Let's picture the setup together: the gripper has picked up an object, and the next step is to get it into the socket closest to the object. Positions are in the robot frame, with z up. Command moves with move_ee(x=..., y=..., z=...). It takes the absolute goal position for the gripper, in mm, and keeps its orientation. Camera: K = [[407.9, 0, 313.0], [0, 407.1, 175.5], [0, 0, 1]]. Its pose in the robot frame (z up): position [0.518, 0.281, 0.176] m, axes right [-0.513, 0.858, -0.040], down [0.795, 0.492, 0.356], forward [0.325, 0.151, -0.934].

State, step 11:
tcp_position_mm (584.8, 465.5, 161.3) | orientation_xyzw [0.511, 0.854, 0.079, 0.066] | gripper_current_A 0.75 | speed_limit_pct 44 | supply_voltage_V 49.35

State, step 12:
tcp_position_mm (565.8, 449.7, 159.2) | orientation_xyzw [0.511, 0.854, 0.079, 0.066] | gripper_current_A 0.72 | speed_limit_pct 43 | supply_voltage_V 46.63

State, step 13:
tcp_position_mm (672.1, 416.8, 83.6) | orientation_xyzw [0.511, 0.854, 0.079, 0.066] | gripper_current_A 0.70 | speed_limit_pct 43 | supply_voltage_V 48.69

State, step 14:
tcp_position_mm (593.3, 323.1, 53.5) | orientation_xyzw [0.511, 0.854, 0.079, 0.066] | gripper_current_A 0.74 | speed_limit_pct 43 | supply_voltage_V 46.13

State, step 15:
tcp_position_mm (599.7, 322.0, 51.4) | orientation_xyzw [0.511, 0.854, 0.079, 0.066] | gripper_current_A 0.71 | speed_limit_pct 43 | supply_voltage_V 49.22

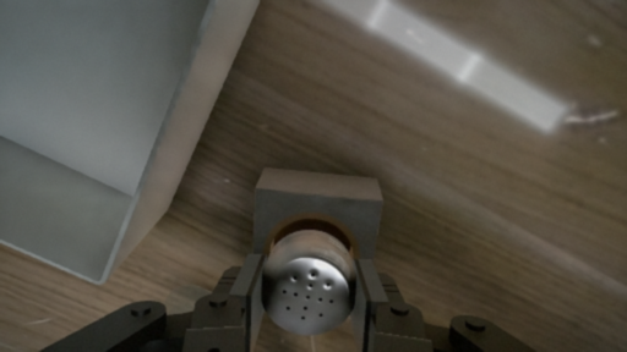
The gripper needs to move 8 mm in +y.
move_ee(x=599.7, y=330.0, z=51.4)
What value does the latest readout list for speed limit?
43%
